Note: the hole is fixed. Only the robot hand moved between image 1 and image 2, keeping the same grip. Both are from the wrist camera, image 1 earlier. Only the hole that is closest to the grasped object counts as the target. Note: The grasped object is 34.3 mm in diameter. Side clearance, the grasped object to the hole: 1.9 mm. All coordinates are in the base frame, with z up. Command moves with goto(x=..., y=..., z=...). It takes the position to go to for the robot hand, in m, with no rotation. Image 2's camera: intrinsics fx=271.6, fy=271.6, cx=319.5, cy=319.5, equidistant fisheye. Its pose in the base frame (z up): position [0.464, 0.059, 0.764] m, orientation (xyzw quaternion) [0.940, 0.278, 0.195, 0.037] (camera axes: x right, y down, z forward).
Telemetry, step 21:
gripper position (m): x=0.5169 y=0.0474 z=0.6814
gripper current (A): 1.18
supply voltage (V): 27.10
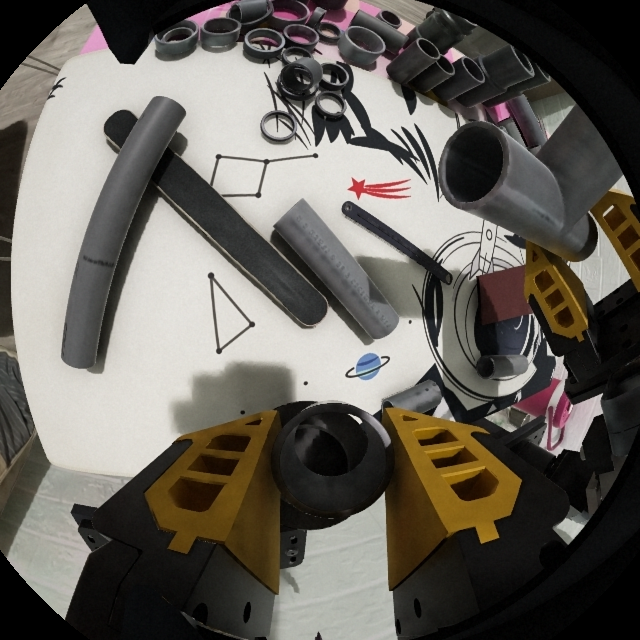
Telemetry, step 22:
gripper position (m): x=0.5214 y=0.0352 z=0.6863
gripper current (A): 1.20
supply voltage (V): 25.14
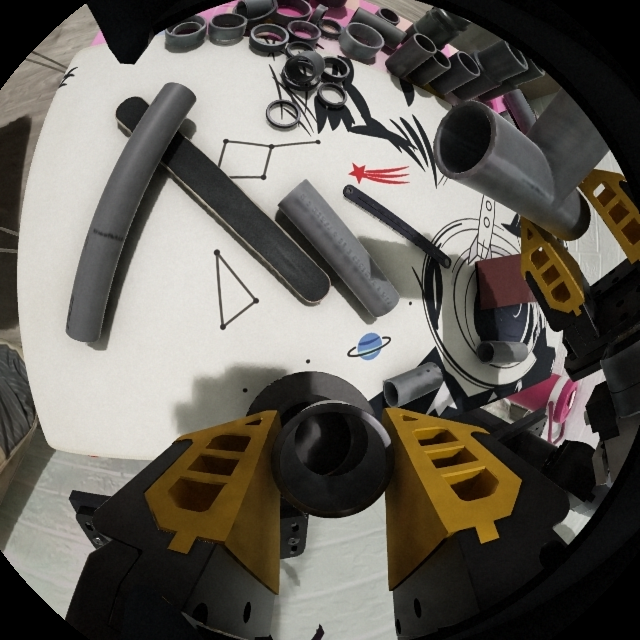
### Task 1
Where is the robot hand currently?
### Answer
x=0.5214 y=0.0352 z=0.6863
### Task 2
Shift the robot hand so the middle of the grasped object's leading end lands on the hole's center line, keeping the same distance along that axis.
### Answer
goto(x=0.5137, y=0.0325, z=0.6811)
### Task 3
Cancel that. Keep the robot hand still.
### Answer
goto(x=0.5214, y=0.0352, z=0.6863)
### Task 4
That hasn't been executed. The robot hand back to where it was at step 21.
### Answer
goto(x=0.5169, y=0.0474, z=0.6814)
